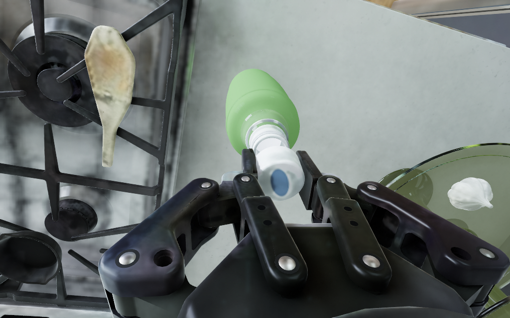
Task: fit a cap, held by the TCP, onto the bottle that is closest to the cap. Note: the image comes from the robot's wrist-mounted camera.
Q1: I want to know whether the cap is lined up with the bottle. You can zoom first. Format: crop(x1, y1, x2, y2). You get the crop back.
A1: crop(200, 120, 300, 220)
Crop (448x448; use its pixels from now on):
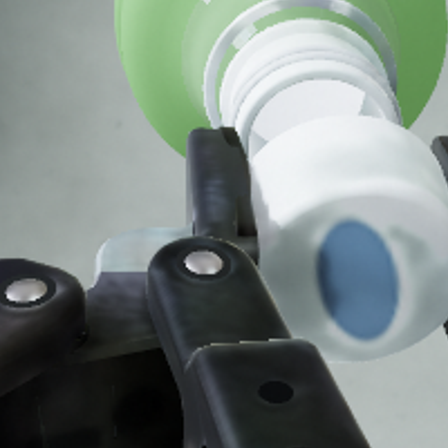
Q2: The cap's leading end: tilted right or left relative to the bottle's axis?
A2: Right
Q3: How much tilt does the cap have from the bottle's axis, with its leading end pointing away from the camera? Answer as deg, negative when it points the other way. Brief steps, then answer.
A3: Leading end at (339, 206)
10 mm back along its center line: (350, 249)
If it were straight, that would be at (350, 240)
The difference has a component of 8.2 px away from the camera
At about 6.5 px/mm, that's 8.2 / 6.5 = 1.3 mm
Its tail end leans asin(1.3 / 10) = 7° that way, so its leading end points towards the camera
Answer: -7
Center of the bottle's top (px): (319, 146)
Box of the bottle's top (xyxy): [235, 68, 401, 219]
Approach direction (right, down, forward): [-0.08, -0.43, 0.90]
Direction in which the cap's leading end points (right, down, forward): [-0.08, -0.55, 0.83]
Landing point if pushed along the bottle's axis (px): (319, 145)
